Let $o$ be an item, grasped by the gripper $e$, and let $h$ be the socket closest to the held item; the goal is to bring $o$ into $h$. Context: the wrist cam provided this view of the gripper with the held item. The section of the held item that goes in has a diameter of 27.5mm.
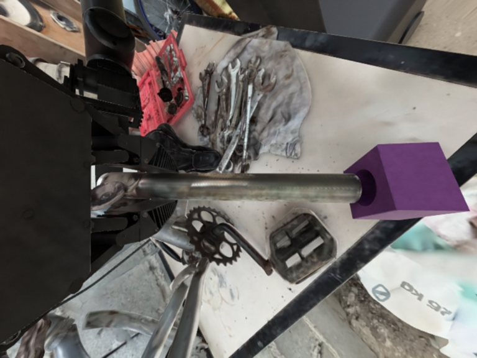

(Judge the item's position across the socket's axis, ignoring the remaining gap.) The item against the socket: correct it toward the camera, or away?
toward the camera
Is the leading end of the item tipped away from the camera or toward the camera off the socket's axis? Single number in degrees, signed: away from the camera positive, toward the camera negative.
+3
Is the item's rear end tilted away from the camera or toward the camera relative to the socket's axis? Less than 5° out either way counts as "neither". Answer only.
neither
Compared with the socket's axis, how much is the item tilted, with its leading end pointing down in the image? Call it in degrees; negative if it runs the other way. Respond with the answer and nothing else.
+1
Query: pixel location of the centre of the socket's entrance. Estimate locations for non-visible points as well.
(362, 187)
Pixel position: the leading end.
(352, 188)
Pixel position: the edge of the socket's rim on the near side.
(376, 187)
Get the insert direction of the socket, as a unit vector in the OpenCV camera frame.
[0.99, -0.01, -0.14]
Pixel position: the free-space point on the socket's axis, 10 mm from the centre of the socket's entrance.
(350, 187)
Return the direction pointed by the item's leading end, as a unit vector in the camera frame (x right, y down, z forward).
[1.00, 0.01, -0.09]
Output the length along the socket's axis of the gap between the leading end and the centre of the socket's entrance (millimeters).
3.1 mm
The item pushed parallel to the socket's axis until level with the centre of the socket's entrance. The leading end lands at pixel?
(355, 188)
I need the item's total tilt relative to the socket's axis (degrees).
3°
